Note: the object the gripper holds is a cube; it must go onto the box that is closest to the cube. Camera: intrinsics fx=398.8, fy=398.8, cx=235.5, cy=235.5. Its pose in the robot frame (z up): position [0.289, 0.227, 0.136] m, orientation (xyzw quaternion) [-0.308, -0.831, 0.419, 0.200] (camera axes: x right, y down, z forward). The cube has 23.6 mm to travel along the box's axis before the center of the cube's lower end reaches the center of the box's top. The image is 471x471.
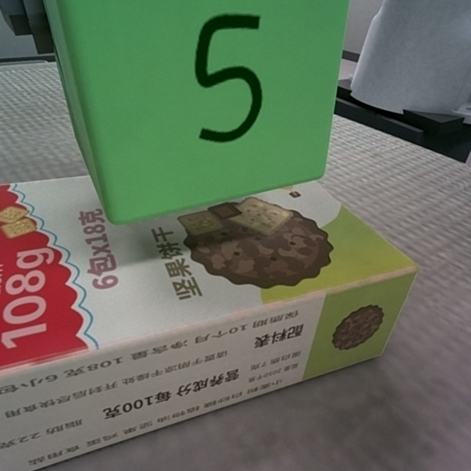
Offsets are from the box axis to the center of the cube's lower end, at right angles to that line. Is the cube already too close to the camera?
No
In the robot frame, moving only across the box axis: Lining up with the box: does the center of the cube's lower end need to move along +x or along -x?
+x
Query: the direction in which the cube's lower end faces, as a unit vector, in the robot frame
[-0.07, 0.03, -1.00]
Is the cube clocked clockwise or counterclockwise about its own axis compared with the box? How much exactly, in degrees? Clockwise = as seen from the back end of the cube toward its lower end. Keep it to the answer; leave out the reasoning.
1.7 degrees counterclockwise
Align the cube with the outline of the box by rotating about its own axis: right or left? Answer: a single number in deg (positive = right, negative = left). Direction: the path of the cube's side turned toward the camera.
-1.7
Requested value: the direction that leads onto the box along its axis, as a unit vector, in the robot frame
[0.00, 0.00, -1.00]
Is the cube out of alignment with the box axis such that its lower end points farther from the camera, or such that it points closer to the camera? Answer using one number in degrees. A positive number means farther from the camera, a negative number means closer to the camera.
1.0
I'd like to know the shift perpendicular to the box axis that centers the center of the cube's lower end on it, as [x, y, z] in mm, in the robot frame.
[7.1, 3.5, 0.0]
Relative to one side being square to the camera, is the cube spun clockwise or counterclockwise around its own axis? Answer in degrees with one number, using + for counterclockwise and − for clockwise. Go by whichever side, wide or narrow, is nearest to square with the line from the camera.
16.8
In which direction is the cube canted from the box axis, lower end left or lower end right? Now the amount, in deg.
4.6 degrees right
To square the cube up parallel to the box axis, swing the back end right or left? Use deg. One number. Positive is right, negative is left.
4.6
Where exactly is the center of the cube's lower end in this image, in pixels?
(190, 158)
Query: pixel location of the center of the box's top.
(180, 223)
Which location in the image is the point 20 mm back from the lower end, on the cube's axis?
(186, 104)
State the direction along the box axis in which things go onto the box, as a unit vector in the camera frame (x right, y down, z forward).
[-0.07, 0.82, 0.57]
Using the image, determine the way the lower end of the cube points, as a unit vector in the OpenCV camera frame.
[0.00, 0.81, 0.59]
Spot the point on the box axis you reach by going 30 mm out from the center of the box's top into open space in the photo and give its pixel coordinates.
(180, 149)
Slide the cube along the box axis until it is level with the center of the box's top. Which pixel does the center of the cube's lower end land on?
(189, 213)
